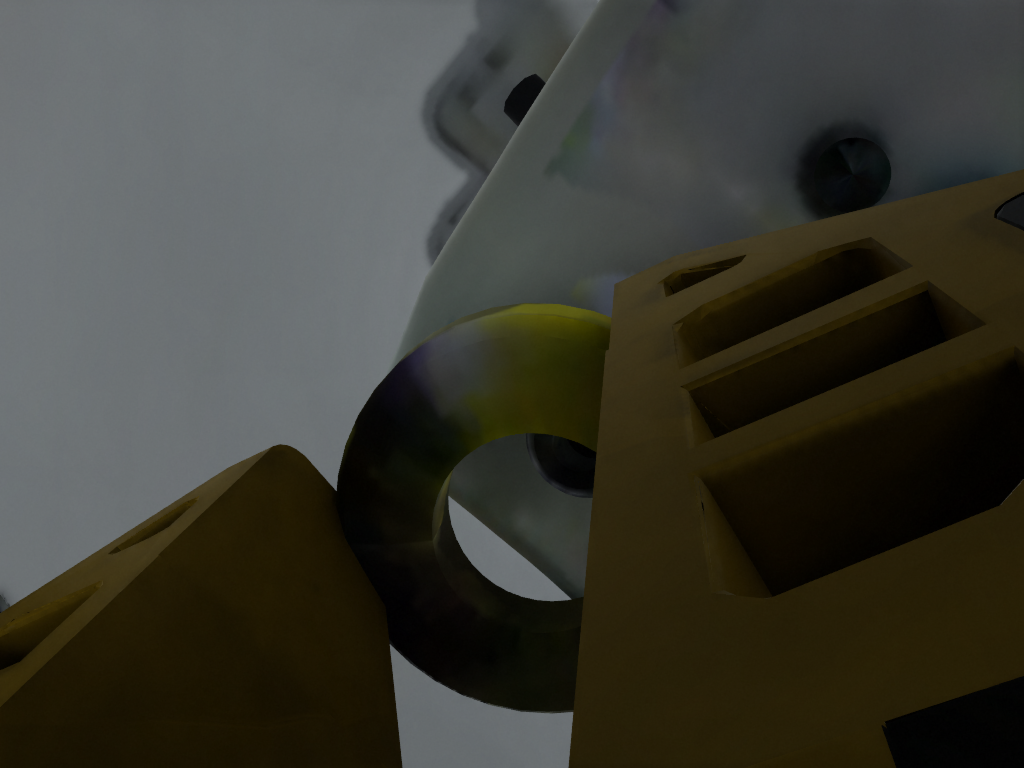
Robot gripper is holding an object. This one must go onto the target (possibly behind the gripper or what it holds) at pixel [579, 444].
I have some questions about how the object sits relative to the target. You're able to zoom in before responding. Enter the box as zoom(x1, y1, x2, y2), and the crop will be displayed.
zoom(280, 208, 840, 768)
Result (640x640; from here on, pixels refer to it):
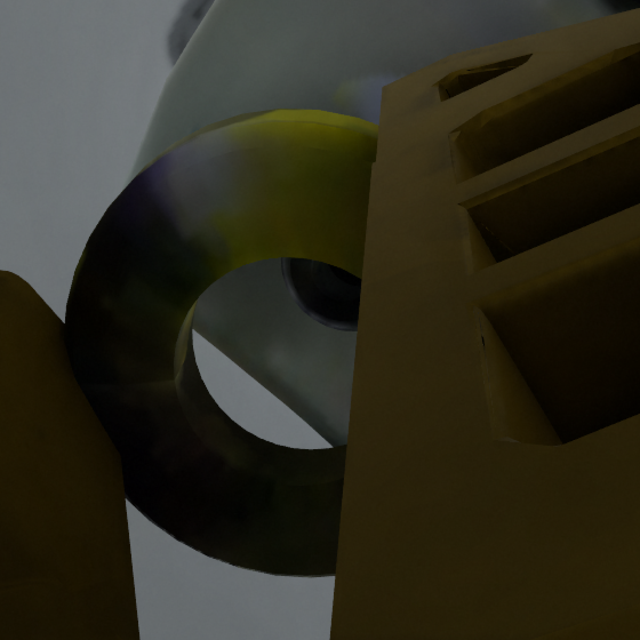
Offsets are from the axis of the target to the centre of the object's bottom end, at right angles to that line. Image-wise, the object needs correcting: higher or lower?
Higher
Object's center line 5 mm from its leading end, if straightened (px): [285, 361]
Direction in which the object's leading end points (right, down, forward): [0.14, -0.32, 0.94]
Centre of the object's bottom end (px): [299, 342]
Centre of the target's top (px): [342, 270]
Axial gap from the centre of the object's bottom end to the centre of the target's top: 0.015 m
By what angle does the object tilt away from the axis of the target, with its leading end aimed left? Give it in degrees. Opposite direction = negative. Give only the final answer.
5
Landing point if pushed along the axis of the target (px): [334, 294]
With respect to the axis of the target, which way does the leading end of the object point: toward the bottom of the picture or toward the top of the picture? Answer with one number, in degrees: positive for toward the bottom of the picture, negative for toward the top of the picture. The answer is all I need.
-9
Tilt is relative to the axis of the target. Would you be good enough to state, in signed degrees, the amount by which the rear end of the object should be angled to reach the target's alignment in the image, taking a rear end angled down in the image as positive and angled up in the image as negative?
-9°
